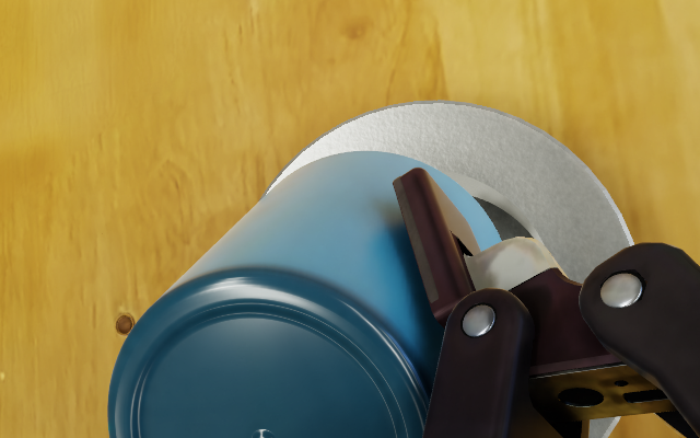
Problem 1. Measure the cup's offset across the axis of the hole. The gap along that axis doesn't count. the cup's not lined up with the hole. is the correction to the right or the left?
to the right
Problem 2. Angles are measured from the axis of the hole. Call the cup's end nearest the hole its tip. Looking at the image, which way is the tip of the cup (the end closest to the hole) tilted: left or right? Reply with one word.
left
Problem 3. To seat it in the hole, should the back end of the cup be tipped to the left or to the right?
left
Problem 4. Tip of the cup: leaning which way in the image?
Left
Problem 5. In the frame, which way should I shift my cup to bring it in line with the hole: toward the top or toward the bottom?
bottom
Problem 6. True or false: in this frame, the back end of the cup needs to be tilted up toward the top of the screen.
True
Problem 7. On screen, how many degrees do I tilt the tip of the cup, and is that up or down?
21°, down
